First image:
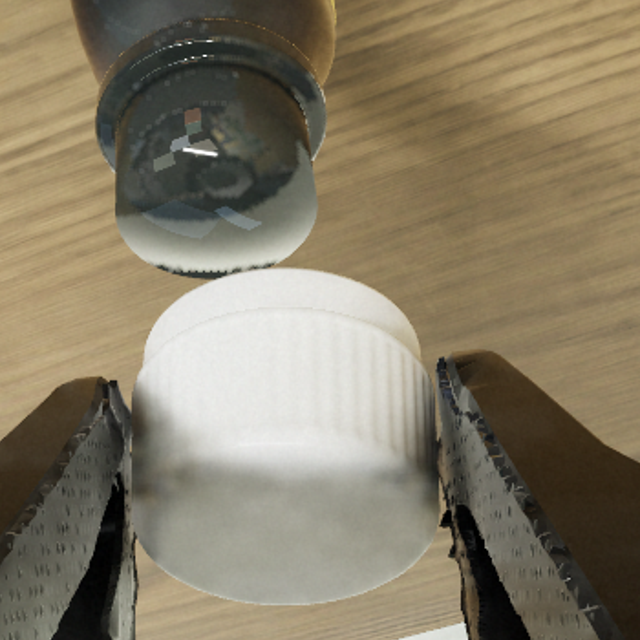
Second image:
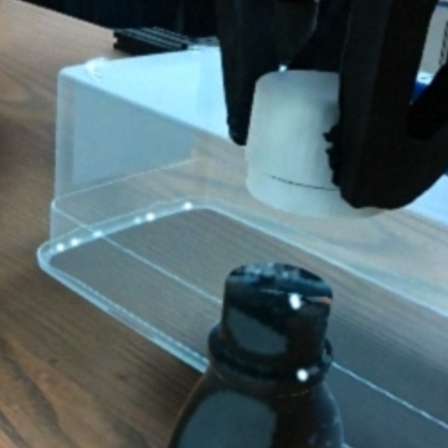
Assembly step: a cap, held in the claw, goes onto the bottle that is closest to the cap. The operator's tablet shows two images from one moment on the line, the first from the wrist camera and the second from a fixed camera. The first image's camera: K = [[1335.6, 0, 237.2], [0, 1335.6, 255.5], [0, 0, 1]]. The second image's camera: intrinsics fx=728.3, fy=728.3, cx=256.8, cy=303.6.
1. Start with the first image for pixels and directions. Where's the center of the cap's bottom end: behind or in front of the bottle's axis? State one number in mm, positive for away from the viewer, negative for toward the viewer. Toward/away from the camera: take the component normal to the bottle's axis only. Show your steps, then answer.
The first image: leading end at (281, 359), bottle at (216, 212)
The second image: leading end at (318, 193), bottle at (278, 288)
Let g be the gap along the axis, d the offset away from the first image's camera, and s the offset to the right in the first image
s ≈ 5.9 mm
In the first image it looks 15.8 mm out along the axis: 0.72 g + 0.7 d - 0.02 s = 15.8
In the second image it looks 19.6 mm out along the axis: 0.87 g - 0.26 d - 0.41 s = 19.6
Solving: g = 24.6 mm, d = -2.5 mm
Answer: -2.5

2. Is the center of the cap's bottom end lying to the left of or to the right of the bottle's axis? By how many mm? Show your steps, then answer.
Leading end at (281, 359), bottle at (216, 212)
Gap along the axis ≈ 24.6 mm
Pushed straight on, it lands at (265, 194)
Its miss has a component of 50.2 px to the right
Scale that way ≈ 8.45 px/mm
Offset = 50.2 / 8.45 = 5.9 mm
Answer: Right, 5.9 mm

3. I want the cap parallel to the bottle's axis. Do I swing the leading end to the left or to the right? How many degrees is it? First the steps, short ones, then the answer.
Leading end at (281, 359)
20 mm back along its center line: (285, 522)
If it were straight, that would be at (298, 525)
The difference has a component of 12.8 px to the left
At about 10.53 px/mm, that's 12.8 / 10.53 = 1.2 mm
Its tail end leans asin(1.2 / 20) = 3° that way, so its leading end points to the right
Answer: Left, 3 deg

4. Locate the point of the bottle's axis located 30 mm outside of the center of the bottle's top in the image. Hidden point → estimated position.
(229, 419)

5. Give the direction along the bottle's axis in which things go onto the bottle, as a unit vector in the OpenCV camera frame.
[-0.05, -0.74, 0.67]

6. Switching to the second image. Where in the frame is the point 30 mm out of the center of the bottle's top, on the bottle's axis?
(297, 158)

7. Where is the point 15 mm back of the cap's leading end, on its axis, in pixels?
(330, 118)

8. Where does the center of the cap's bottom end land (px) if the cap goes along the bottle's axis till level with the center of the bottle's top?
(301, 299)

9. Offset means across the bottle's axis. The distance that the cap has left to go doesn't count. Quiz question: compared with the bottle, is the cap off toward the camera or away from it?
Toward it

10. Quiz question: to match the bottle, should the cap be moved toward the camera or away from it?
Away from it

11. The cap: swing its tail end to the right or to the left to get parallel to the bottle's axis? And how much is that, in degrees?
Right, 1 deg
